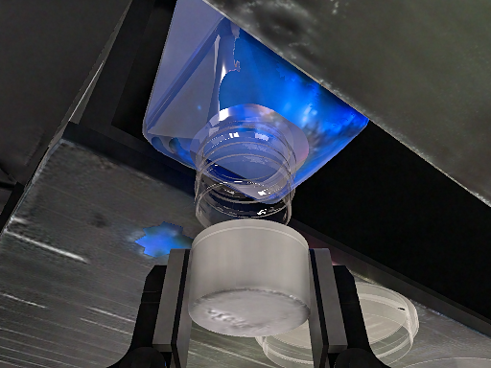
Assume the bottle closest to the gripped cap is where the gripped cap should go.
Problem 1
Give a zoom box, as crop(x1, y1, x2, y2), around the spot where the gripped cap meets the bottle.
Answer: crop(160, 130, 370, 340)
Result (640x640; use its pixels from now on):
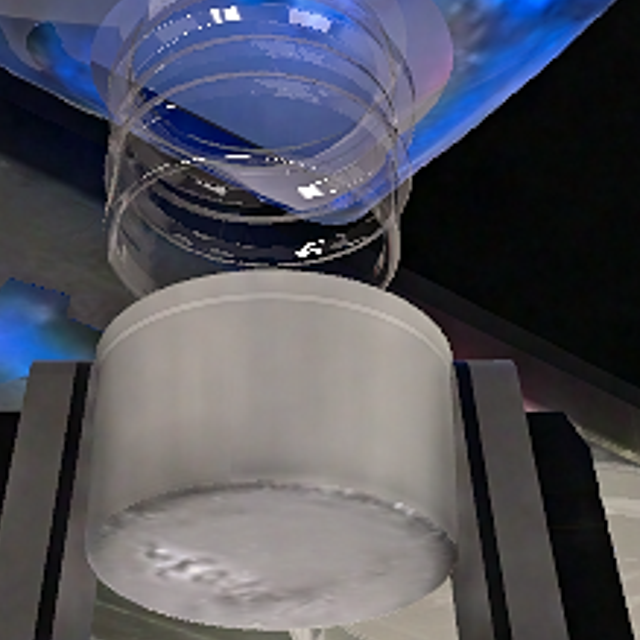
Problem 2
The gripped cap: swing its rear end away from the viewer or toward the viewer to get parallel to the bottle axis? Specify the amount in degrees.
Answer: toward, 4 degrees
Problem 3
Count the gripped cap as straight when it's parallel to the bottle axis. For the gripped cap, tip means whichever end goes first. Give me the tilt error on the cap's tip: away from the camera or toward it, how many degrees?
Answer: Toward the camera, 4°
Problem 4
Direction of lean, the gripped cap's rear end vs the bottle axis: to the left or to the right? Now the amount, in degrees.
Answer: 0 degrees
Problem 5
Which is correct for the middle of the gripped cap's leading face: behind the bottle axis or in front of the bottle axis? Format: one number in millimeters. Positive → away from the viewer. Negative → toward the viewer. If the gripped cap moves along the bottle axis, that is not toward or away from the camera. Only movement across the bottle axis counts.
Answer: 9.7
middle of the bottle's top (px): (250, 255)
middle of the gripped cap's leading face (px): (273, 369)
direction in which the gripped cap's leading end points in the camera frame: [0.02, -0.78, 0.63]
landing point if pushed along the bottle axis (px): (275, 307)
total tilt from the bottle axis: 4 degrees
